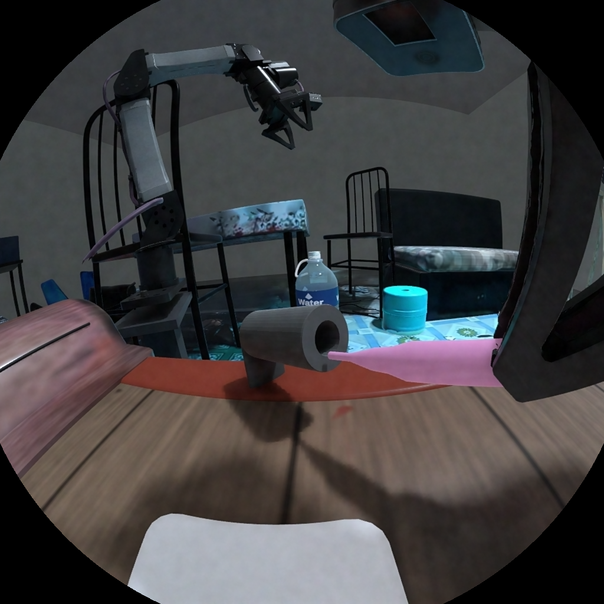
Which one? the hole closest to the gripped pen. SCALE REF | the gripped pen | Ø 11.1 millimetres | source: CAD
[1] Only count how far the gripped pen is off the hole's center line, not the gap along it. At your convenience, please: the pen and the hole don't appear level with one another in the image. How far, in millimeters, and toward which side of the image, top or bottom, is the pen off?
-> Toward the bottom, 6.0 mm
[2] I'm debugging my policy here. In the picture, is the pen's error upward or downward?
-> Downward
